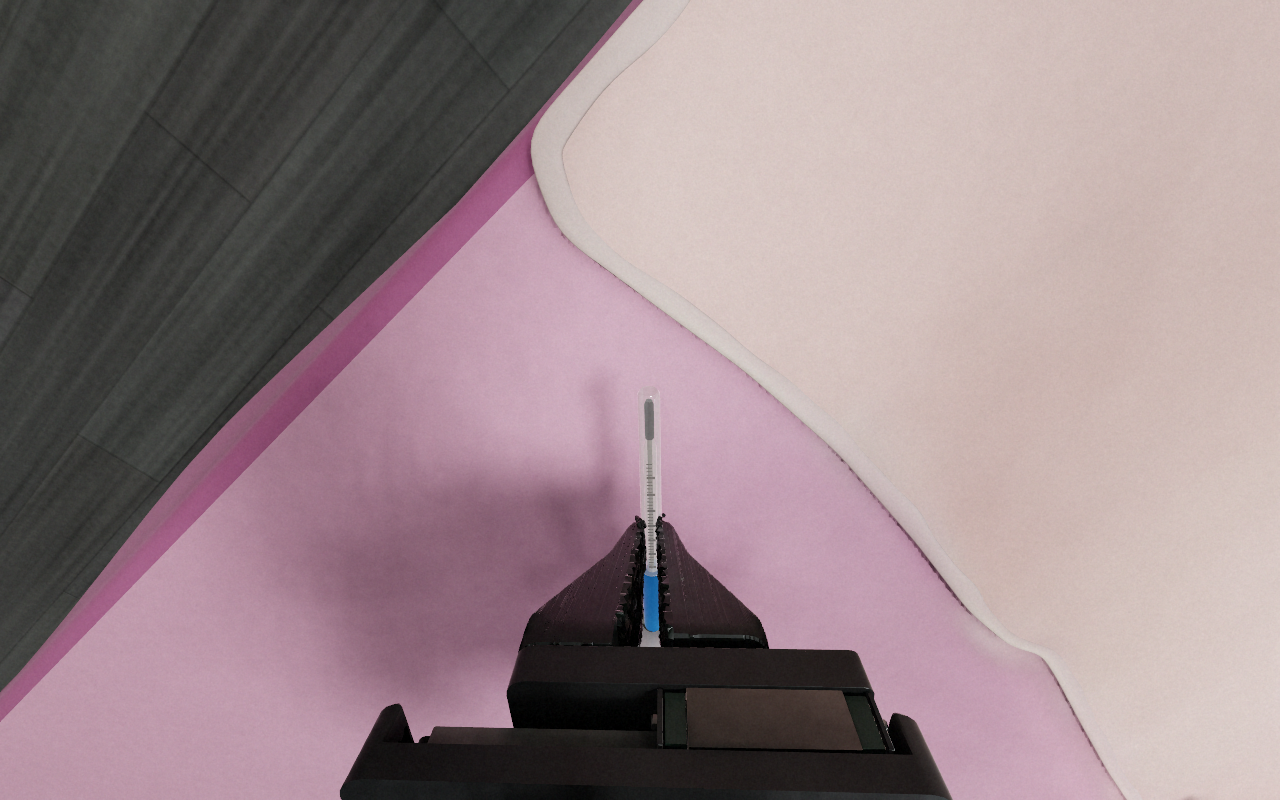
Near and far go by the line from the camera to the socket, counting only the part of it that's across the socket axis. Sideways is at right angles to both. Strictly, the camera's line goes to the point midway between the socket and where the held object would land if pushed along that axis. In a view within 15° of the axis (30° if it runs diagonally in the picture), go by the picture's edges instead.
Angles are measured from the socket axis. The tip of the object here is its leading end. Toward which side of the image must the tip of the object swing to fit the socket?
Left

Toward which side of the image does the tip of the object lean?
Right

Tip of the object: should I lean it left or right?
Left.

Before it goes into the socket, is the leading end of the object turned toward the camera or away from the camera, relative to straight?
toward

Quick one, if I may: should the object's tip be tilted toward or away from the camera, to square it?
Away

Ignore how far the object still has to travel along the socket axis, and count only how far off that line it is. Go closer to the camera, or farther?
Farther.

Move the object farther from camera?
Yes

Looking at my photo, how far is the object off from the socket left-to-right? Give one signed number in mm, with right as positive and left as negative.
+1 mm

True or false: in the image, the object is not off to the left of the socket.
True

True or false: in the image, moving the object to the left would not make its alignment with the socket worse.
True
